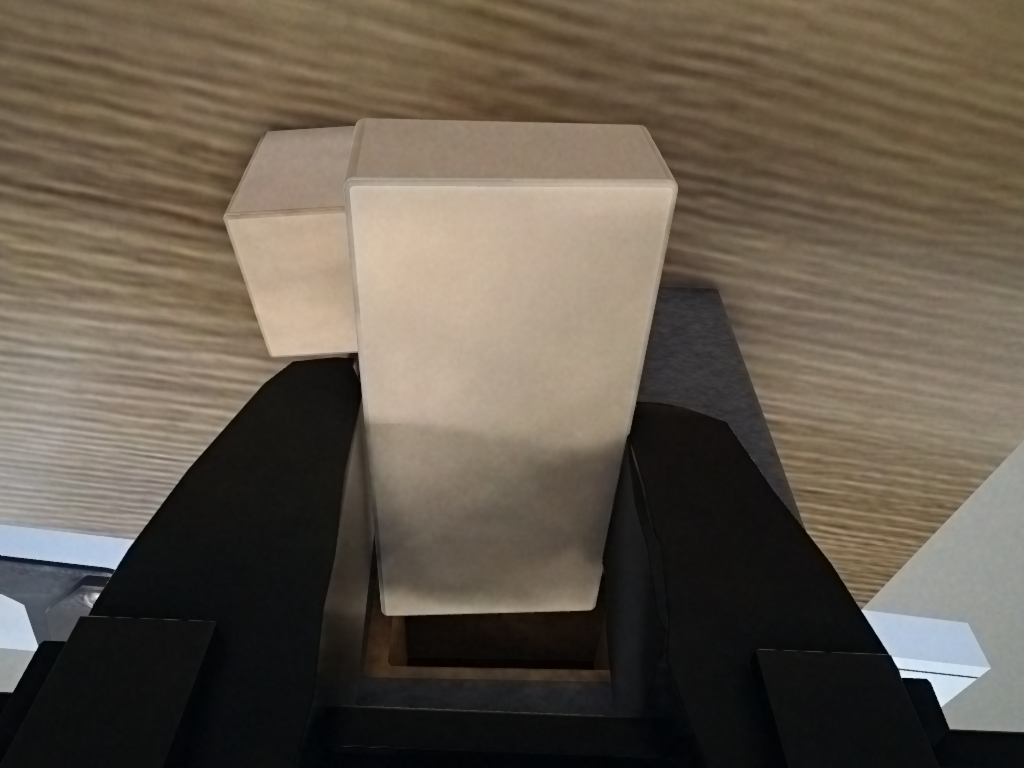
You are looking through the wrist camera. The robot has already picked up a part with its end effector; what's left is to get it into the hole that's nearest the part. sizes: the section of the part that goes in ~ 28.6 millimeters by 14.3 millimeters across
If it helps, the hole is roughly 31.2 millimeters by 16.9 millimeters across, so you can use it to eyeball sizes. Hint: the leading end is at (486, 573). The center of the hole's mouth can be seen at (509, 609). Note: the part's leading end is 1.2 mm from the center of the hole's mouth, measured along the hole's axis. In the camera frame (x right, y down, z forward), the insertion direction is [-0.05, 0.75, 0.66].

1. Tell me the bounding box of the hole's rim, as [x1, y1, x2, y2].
[386, 554, 631, 670]
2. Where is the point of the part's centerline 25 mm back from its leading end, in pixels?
(494, 440)
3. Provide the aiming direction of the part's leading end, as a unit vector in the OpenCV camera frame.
[-0.06, 0.78, 0.62]
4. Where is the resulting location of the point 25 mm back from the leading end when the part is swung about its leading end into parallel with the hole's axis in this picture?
(492, 448)
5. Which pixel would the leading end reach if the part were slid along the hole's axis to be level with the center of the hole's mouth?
(486, 578)
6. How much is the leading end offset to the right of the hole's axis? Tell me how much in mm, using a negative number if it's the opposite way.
-3.4
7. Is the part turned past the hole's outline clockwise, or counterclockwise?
counterclockwise
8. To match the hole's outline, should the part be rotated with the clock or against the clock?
with
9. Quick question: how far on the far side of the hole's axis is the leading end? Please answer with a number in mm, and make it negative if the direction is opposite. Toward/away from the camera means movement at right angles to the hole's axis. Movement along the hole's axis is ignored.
+4.7
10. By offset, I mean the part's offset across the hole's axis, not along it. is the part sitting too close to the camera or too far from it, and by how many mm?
too far from the camera, 4.7 mm
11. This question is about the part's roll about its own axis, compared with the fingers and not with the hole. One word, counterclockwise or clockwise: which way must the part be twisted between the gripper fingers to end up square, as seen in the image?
clockwise
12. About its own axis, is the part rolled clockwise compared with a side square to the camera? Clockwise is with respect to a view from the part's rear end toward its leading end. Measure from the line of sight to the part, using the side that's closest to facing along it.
No
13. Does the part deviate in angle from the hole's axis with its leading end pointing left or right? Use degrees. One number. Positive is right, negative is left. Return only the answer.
0
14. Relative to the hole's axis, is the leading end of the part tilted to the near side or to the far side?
Near side
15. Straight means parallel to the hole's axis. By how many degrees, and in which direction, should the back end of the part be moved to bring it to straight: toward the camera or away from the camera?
3°, toward the camera
